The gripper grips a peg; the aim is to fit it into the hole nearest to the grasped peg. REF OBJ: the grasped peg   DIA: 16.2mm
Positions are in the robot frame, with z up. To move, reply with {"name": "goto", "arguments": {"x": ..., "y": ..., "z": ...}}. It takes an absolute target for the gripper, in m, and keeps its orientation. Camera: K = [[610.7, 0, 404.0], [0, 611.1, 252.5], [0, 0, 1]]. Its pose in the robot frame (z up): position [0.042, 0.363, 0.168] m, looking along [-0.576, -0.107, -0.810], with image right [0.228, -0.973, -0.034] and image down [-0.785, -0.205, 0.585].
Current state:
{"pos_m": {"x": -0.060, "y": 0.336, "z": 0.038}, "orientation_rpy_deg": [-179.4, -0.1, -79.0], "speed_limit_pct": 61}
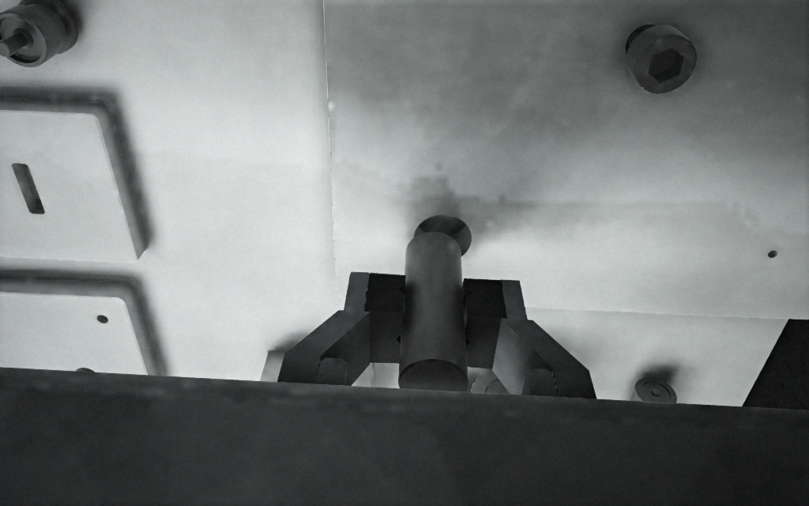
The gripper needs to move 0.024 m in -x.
{"name": "goto", "arguments": {"x": -0.084, "y": 0.336, "z": 0.038}}
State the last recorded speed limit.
61%
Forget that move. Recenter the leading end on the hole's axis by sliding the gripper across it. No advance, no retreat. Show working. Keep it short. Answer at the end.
Now at {"x": -0.060, "y": 0.336, "z": 0.038}
Move by {"x": 0.004, "y": -0.002, "z": 0.000}
x: -0.060 + 0.004 = -0.056
y: 0.336 - 0.002 = 0.334
z: 0.038 + 0.000 = 0.038
So: {"name": "goto", "arguments": {"x": -0.056, "y": 0.334, "z": 0.038}}
